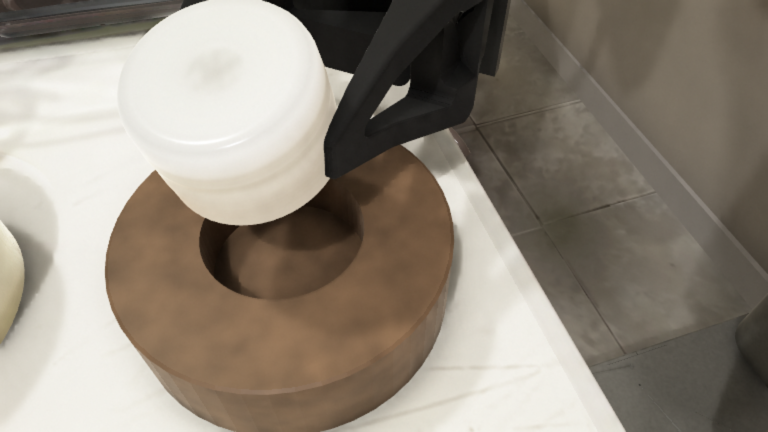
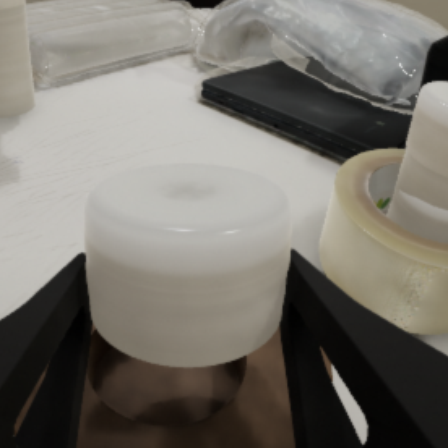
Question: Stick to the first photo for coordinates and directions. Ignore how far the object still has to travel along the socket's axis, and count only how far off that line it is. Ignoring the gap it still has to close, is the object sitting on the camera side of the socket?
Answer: No
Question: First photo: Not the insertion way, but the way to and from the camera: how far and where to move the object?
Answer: 7.0 mm closer to the camera
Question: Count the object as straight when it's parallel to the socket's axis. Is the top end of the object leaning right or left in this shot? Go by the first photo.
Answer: Left.
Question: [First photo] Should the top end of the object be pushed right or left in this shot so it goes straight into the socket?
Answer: Right.
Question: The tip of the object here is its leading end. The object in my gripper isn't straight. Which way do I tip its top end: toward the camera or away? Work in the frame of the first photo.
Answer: Away from the camera.
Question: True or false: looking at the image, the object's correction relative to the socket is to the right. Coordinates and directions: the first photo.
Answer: True
